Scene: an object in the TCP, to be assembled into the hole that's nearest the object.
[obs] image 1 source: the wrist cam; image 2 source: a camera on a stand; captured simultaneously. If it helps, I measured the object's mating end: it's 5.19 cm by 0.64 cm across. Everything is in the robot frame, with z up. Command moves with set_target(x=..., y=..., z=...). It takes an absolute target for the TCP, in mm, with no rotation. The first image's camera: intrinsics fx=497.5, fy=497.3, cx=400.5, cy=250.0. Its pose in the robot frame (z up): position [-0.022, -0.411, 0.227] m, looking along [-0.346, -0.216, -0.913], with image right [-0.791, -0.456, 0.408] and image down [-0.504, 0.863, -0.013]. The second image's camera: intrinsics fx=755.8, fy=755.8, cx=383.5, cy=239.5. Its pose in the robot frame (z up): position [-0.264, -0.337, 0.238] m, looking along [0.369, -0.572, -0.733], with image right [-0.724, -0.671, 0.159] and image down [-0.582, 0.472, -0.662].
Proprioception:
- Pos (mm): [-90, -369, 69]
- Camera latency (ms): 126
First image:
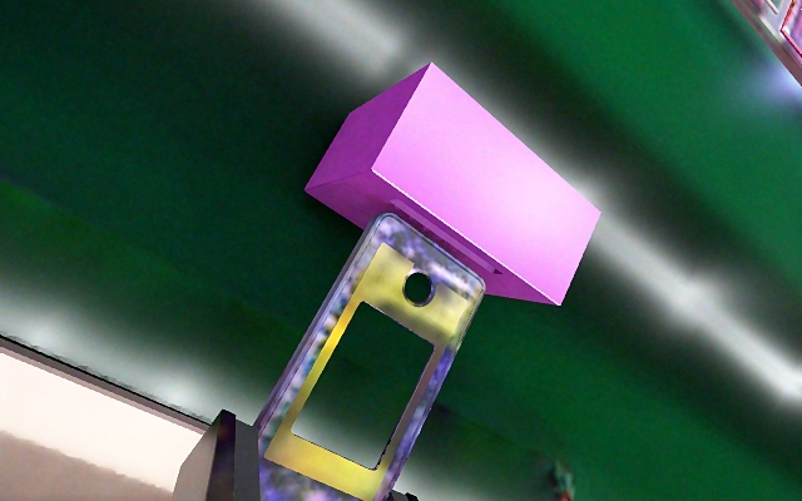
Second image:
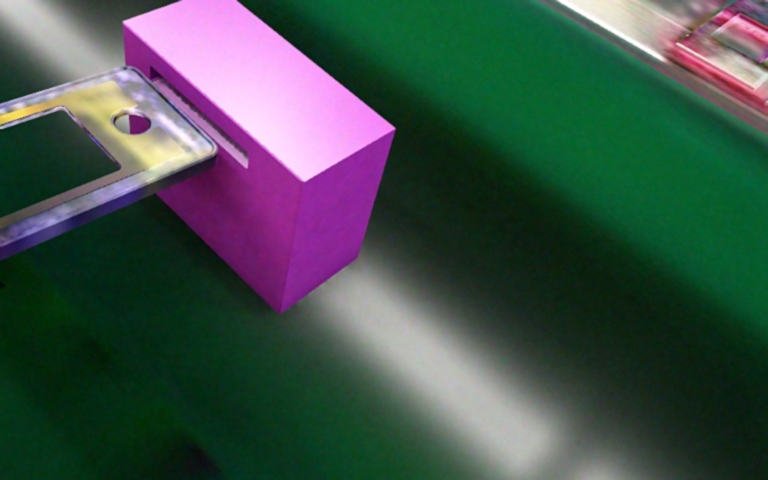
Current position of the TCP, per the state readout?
[-90, -369, 69]
